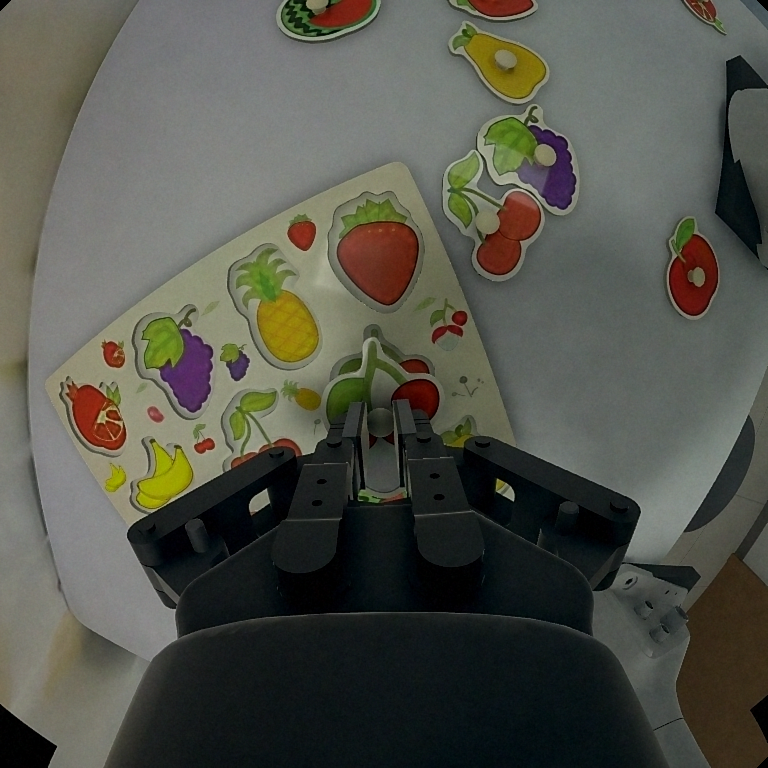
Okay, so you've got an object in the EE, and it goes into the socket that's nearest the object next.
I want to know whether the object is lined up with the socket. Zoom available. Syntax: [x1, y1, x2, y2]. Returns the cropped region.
[260, 250, 560, 550]
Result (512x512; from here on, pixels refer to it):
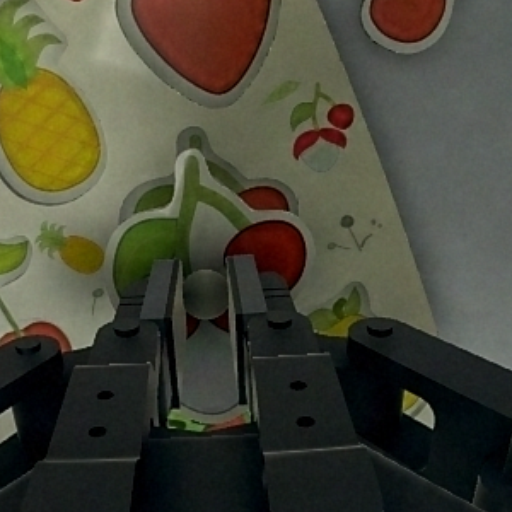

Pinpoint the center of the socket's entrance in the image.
(202, 251)

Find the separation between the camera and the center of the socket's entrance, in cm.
20.2 cm

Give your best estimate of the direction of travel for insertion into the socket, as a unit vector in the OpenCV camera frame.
[-0.01, -0.29, 0.96]

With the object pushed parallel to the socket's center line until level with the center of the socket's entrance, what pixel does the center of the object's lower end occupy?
(201, 253)

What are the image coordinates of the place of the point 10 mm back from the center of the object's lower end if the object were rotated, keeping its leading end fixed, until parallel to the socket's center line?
(200, 308)

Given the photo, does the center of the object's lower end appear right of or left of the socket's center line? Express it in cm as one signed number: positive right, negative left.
-0.02

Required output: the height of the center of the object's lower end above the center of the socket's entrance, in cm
3.33 cm

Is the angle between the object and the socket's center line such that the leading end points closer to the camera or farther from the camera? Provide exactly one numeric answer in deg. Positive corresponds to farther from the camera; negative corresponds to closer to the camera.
6

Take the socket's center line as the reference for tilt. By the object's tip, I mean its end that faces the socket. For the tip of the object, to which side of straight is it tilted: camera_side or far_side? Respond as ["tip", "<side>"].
["tip", "far_side"]

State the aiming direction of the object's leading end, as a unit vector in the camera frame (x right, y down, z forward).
[0.00, -0.19, 0.98]

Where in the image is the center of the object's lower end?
(201, 293)
